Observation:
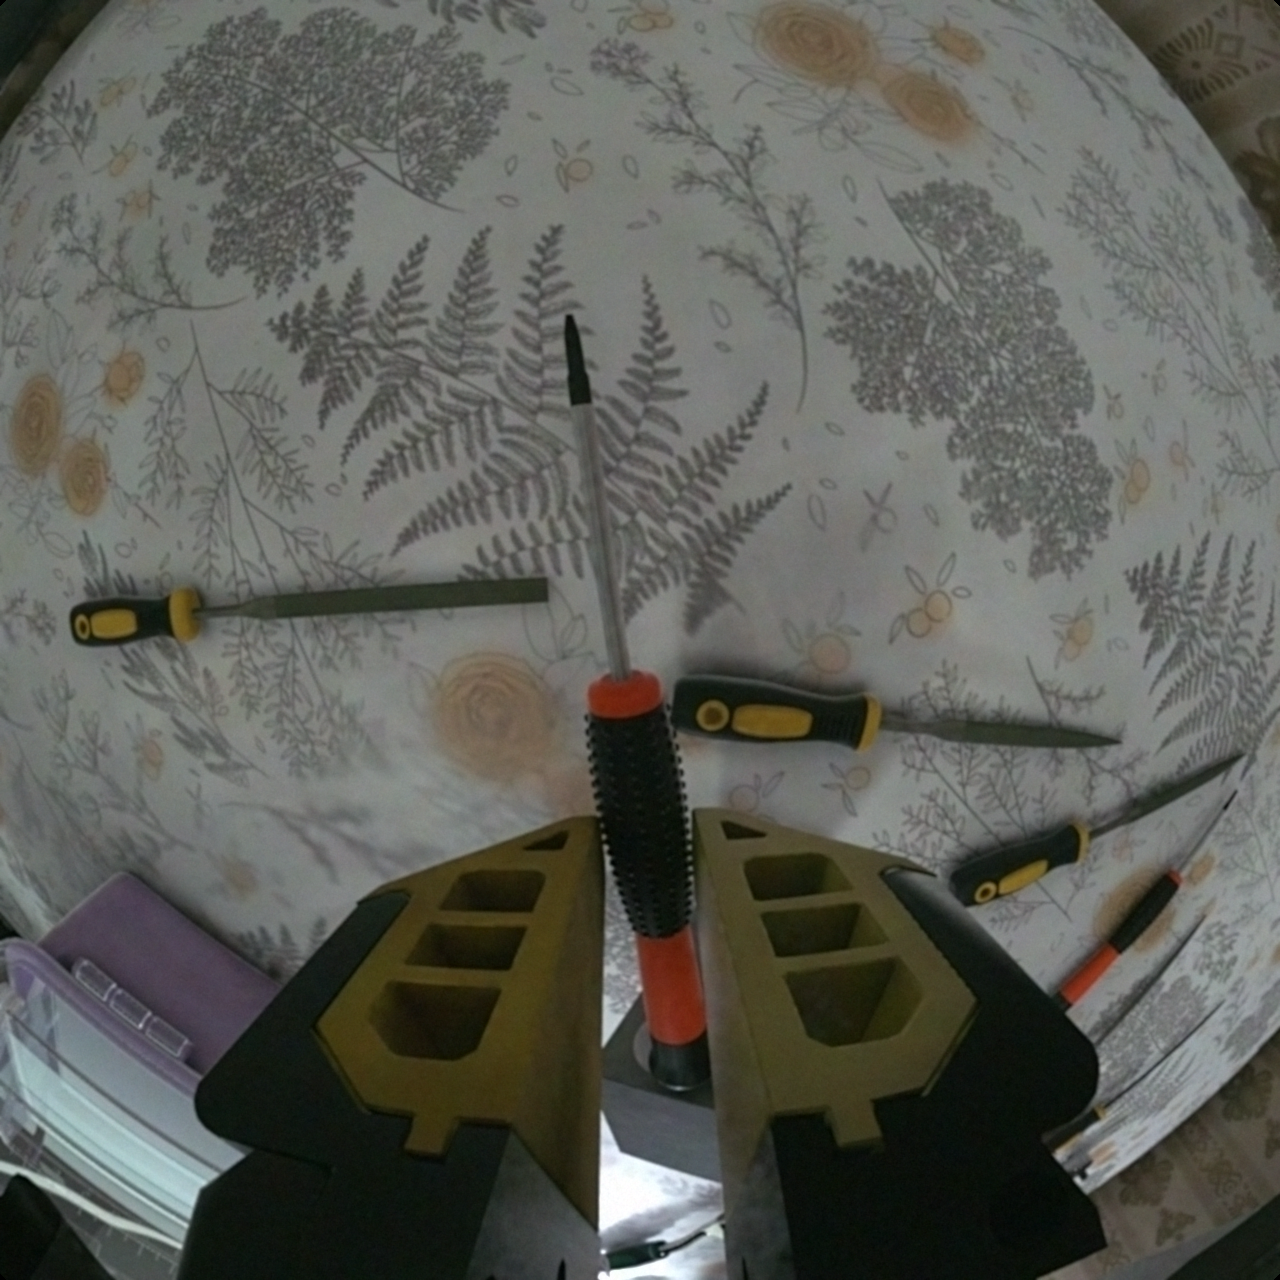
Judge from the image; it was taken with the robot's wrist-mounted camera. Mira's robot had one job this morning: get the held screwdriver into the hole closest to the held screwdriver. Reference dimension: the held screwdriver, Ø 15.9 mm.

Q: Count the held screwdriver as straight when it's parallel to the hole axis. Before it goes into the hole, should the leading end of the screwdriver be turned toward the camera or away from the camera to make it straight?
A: toward
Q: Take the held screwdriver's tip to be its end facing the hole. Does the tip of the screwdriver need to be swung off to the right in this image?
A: Yes.
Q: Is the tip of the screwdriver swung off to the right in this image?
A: No.
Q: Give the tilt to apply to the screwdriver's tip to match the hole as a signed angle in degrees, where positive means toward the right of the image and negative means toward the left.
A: +2°
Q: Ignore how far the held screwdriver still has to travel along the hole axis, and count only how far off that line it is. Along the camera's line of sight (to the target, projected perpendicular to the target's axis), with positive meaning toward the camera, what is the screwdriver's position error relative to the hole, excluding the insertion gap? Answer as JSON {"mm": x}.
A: {"mm": 8}
